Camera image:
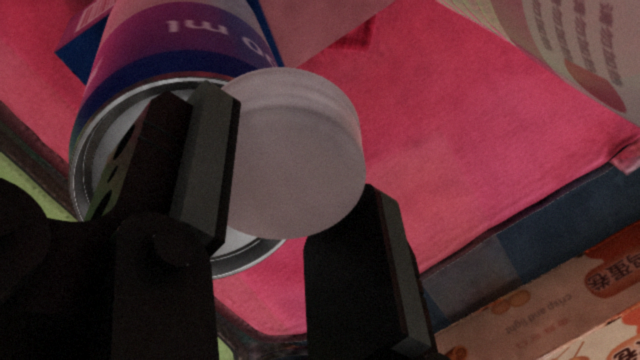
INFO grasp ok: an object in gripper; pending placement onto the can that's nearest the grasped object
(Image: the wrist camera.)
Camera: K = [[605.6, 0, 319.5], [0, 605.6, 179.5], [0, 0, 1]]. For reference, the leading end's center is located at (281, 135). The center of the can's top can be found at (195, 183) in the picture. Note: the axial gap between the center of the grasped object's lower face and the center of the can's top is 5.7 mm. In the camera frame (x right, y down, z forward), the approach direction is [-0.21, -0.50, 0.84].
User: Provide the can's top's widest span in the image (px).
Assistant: 203
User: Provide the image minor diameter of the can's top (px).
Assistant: 172
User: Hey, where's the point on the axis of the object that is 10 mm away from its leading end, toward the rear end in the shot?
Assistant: (281, 167)
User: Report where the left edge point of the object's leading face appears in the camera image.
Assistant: (202, 142)
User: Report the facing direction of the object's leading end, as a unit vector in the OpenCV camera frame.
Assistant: [-0.05, -0.66, 0.75]
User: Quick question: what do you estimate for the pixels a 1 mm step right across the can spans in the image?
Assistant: 4.7
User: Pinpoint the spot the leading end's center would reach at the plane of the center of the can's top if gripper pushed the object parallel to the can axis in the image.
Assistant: (276, 123)
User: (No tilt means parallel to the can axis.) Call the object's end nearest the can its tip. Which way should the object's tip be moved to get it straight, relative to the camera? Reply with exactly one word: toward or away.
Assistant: away
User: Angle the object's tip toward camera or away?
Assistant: away
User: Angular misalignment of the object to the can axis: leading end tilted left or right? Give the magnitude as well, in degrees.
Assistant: 10 degrees right
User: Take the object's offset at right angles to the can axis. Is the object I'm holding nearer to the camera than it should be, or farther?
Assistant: It's nearer than it should be.
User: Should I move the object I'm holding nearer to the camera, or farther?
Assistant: I should move it farther.
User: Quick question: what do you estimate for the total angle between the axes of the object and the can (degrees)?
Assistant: 14
